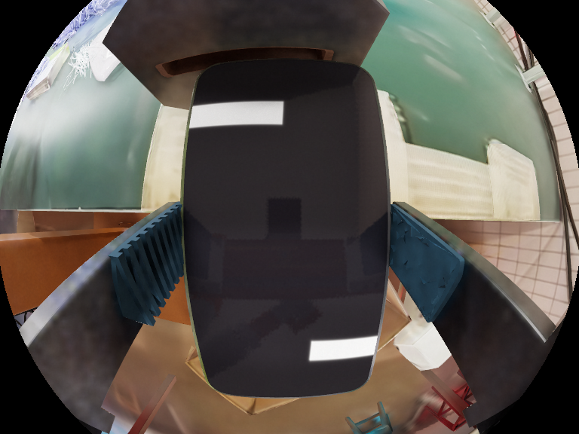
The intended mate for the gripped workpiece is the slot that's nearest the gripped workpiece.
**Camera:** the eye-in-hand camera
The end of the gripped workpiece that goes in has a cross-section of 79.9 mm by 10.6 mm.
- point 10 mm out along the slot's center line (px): x=237, y=71
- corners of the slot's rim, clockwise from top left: x=160, y=64, x=326, y=50, x=321, y=65, x=169, y=76
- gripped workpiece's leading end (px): x=285, y=63
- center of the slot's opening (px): x=239, y=57
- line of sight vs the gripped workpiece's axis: 47 deg
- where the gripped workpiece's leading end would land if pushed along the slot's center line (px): x=285, y=54
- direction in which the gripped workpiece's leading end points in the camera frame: [-0.01, -1.00, 0.00]

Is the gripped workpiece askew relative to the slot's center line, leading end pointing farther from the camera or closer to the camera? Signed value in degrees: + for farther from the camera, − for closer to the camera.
-1
